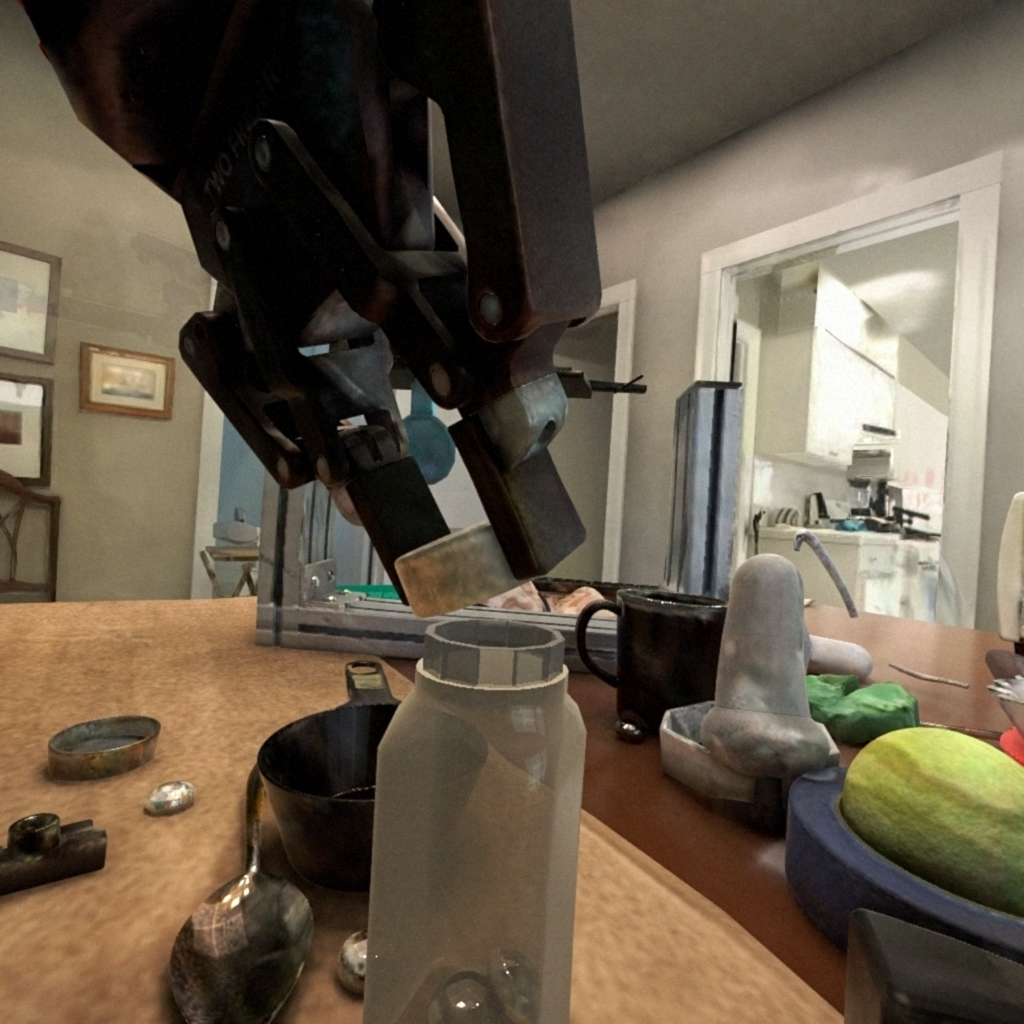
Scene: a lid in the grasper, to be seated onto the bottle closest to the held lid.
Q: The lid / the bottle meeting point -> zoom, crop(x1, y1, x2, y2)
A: crop(330, 470, 610, 750)
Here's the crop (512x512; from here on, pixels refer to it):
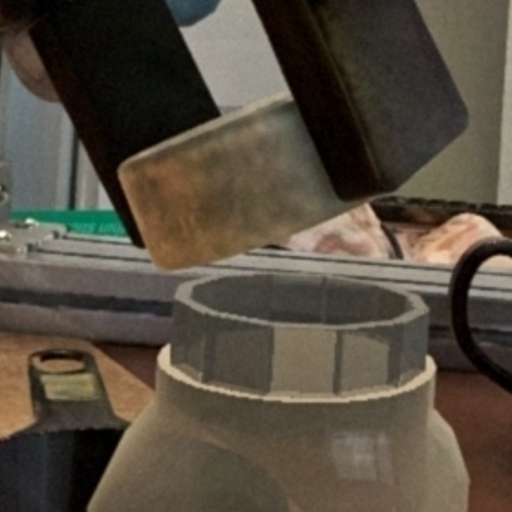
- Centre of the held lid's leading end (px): x=295, y=212
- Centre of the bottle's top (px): x=301, y=296
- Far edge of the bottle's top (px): x=301, y=271
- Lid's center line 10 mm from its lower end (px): x=268, y=145
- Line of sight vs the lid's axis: 82 degrees
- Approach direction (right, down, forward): [-0.06, 1.00, -0.01]
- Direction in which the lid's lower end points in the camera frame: [0.36, 0.93, 0.02]
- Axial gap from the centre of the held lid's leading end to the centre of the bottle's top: 11.5 mm
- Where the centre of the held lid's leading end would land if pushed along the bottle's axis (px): x=289, y=295
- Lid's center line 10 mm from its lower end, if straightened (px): x=299, y=140

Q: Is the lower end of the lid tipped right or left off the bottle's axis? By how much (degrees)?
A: Right, 25 degrees

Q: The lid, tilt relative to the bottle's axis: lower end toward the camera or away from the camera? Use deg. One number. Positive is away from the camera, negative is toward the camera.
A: 1
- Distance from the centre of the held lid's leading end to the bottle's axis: 1.6 mm
